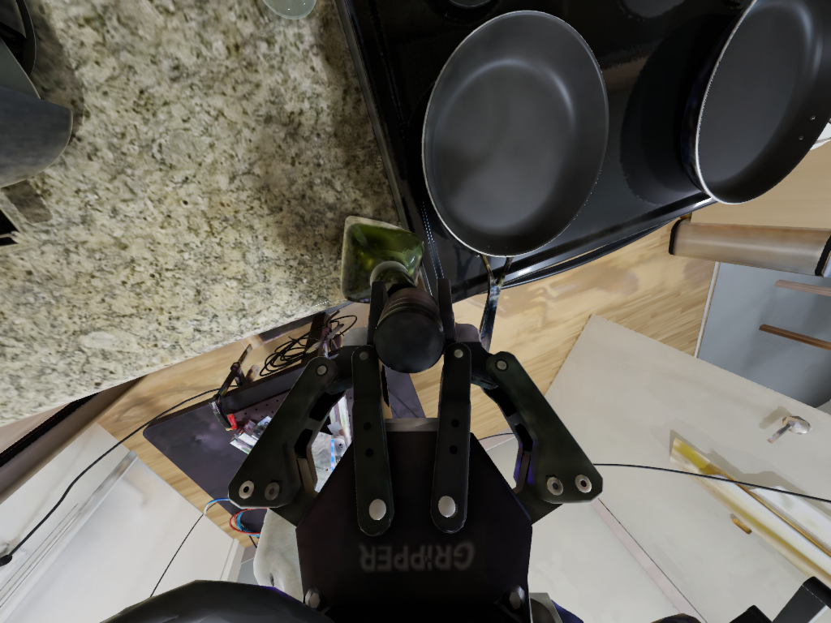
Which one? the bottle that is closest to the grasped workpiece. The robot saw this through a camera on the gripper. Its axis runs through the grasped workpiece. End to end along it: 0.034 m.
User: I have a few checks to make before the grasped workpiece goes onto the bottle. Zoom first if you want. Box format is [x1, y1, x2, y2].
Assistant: [360, 270, 480, 390]
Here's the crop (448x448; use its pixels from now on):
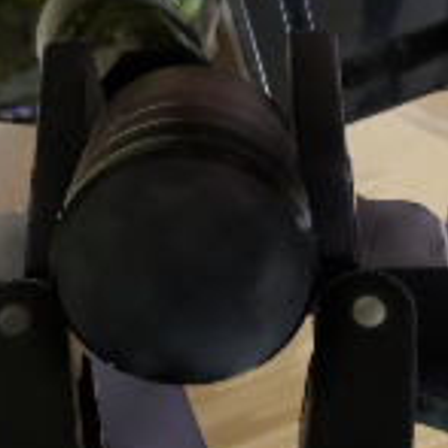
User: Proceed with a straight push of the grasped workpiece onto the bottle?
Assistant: No. Swing the grasped workpiece's tail end 15 degrees right, pivoting on its leading end. Then slide it straight on.
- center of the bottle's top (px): [160, 115]
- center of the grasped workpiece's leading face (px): [192, 166]
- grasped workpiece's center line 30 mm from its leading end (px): [185, 259]
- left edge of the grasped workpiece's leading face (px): [86, 166]
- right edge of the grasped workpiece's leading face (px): [298, 166]
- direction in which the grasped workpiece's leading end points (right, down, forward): [0.01, -0.36, 0.93]
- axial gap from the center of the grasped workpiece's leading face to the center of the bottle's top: 23.0 mm
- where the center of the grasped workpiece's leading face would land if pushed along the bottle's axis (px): [160, 115]
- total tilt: 15 degrees
